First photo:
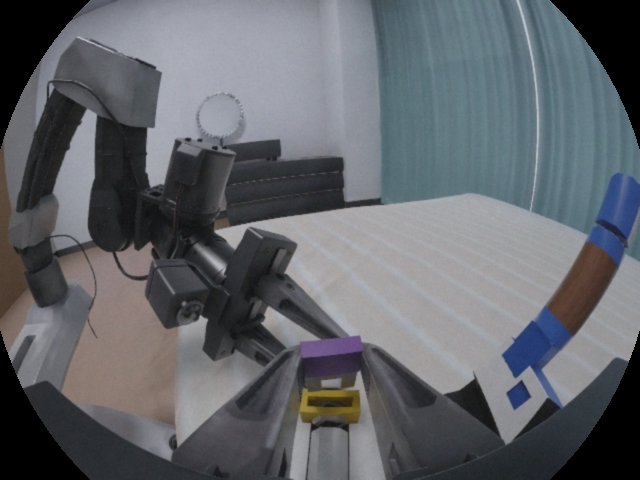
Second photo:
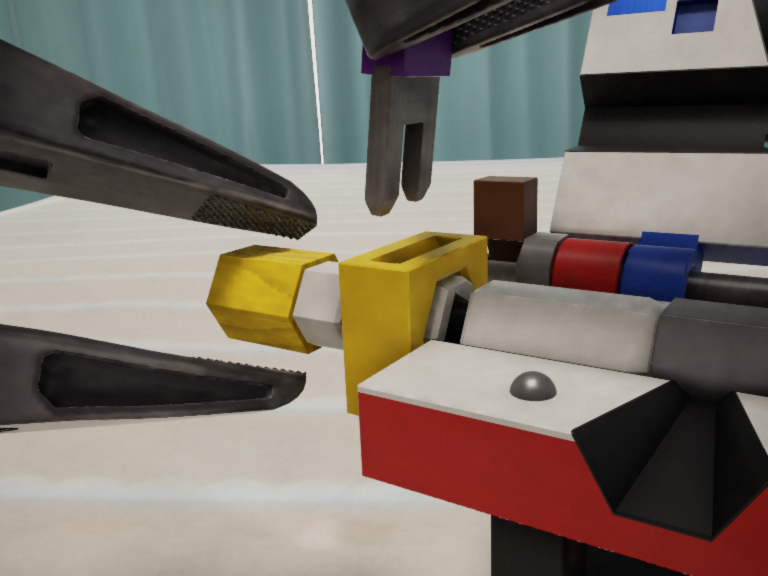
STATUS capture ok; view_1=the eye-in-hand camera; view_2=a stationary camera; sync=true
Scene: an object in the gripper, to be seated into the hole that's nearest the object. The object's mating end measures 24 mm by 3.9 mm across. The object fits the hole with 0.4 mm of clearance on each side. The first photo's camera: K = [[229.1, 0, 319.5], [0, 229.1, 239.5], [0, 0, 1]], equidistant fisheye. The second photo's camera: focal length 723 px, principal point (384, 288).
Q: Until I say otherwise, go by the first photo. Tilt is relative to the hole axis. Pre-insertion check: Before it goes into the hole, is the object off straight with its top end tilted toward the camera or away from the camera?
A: Its top end is tilted 7° toward the camera.

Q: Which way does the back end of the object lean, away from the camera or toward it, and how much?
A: Toward the camera, 7 degrees.

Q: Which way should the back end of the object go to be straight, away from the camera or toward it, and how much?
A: Away from the camera, 7 degrees.

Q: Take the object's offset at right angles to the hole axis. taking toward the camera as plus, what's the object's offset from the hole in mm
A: -4 mm

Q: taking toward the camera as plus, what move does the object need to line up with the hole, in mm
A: +4 mm

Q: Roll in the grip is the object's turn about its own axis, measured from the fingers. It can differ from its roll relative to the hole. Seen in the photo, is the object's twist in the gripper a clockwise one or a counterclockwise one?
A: It's a counterclockwise twist.

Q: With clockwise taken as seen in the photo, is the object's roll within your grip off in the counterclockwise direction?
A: Yes

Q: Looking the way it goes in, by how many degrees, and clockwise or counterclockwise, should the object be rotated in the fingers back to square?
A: It should be rotated 6° clockwise back to square.

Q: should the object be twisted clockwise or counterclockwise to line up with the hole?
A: clockwise

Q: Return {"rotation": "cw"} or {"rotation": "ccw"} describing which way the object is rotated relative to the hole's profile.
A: {"rotation": "ccw"}
